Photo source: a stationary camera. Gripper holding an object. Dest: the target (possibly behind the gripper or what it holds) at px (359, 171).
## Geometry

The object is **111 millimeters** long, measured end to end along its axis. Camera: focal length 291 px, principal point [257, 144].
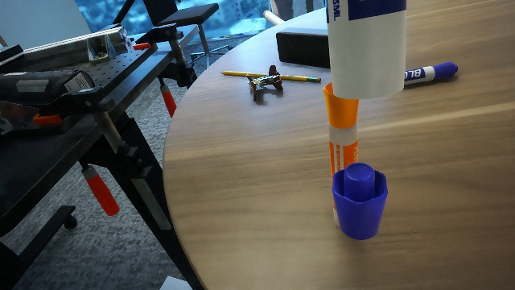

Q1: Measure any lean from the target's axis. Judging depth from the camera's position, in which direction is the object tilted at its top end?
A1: Away from the camera's position
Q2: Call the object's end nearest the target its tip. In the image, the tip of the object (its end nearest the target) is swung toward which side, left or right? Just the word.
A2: right
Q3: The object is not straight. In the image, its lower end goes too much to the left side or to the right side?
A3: right
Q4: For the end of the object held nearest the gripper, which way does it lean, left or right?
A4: left
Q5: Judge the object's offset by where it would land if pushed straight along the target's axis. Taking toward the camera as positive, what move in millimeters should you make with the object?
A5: -5.7 mm
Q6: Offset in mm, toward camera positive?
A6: 5.7 mm
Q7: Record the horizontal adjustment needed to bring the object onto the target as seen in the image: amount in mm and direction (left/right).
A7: 1.8 mm left
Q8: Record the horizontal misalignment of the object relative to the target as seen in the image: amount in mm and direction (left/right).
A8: 1.8 mm right
